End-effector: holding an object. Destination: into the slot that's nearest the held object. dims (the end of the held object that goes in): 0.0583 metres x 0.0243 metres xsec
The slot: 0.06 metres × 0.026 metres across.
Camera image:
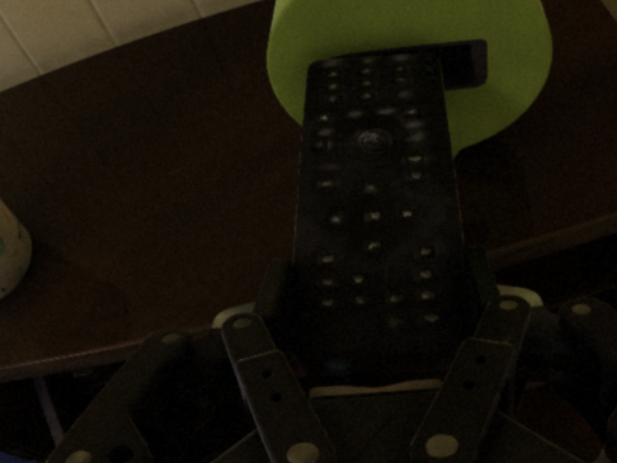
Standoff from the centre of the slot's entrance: 4.1 mm

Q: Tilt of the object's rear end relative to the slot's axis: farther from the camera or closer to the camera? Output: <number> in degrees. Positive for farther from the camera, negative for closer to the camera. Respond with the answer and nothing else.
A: -1.1
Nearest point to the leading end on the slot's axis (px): [411, 77]
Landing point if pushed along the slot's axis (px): [374, 66]
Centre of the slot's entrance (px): [410, 71]

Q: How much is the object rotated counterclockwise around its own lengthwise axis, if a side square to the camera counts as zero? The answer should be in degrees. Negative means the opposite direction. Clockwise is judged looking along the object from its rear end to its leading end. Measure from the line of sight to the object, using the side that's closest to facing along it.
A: +3.3

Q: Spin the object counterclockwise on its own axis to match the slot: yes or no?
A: Yes

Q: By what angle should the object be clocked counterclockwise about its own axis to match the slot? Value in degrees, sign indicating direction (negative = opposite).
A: +4.3
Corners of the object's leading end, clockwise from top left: [312, 59], [434, 50], [434, 86], [319, 94]
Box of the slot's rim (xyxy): [341, 43, 475, 97]

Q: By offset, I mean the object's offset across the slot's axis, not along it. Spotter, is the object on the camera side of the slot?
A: Yes

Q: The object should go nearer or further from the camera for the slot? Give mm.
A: Further, 3.8 mm.

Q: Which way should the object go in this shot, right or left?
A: It should go right.
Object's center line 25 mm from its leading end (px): [375, 113]
